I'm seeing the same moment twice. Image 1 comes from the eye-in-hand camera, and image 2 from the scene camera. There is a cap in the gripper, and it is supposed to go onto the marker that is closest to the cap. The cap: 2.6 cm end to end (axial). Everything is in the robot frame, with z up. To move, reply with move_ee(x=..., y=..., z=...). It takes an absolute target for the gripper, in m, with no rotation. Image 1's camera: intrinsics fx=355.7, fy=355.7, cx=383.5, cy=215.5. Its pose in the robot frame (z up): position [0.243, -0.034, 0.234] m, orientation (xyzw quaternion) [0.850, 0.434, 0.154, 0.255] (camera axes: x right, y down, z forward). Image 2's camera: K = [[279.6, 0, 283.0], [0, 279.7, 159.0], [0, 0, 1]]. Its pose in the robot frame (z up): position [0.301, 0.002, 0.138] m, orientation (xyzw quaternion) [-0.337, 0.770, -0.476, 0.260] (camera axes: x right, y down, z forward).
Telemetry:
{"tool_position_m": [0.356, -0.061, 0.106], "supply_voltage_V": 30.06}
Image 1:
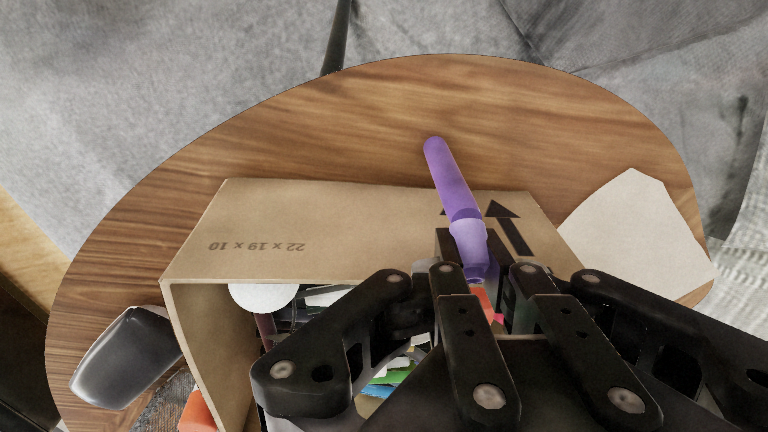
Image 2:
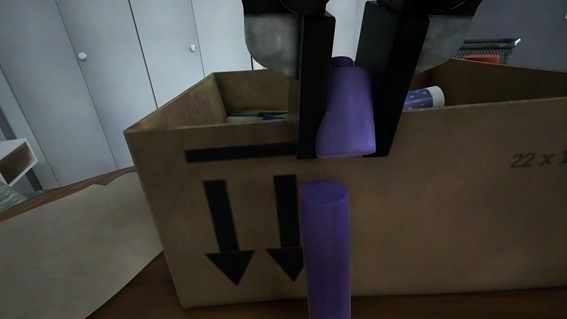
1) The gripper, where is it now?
[0.356, -0.061, 0.106]

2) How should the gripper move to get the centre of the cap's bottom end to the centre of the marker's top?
move_ee(x=0.366, y=-0.062, z=0.091)
